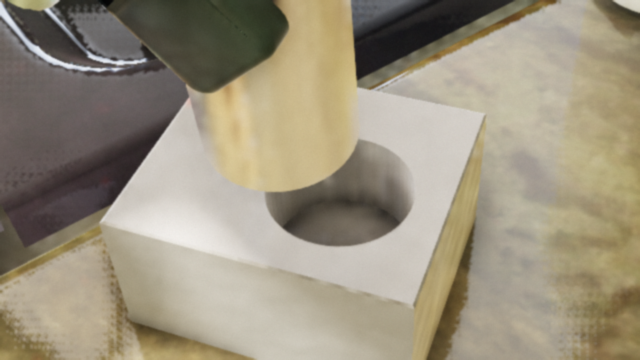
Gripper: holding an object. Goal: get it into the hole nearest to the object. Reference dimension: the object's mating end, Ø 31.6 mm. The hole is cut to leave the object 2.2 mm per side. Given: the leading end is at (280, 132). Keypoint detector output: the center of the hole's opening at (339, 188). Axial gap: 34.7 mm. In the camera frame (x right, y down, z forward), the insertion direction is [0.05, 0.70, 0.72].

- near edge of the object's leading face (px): (283, 193)
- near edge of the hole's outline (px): (345, 246)
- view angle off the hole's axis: 44°
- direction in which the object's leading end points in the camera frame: [0.07, 0.63, 0.77]
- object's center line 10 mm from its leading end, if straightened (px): (276, 93)
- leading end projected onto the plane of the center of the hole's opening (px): (292, 245)
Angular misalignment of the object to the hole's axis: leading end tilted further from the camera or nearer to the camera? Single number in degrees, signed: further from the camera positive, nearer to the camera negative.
5
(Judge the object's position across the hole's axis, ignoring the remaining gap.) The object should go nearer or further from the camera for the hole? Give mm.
Further, 16.5 mm.
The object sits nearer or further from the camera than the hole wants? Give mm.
Nearer, 16.5 mm.
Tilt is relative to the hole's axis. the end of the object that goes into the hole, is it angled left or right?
right
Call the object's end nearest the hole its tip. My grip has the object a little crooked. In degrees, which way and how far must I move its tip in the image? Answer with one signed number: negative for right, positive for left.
2°
